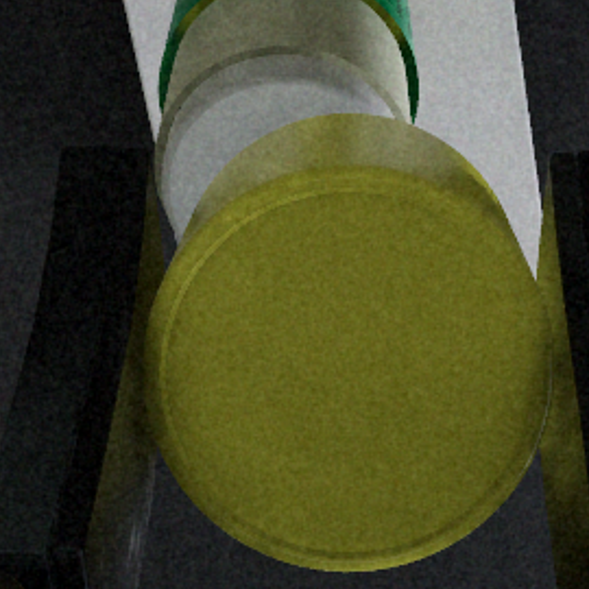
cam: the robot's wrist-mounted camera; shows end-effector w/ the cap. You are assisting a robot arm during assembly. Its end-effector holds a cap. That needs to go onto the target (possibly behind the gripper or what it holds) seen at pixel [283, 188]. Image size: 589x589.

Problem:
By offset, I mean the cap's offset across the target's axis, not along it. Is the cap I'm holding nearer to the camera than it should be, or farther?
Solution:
It's nearer than it should be.
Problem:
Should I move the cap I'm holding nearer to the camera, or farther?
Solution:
I should move it farther.
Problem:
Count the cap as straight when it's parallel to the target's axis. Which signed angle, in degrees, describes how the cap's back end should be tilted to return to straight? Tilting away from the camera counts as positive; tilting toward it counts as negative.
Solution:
+16.5°
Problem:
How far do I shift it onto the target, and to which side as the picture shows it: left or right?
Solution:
6 mm to the left
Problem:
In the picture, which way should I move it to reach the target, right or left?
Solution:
left
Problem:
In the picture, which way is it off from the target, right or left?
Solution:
right
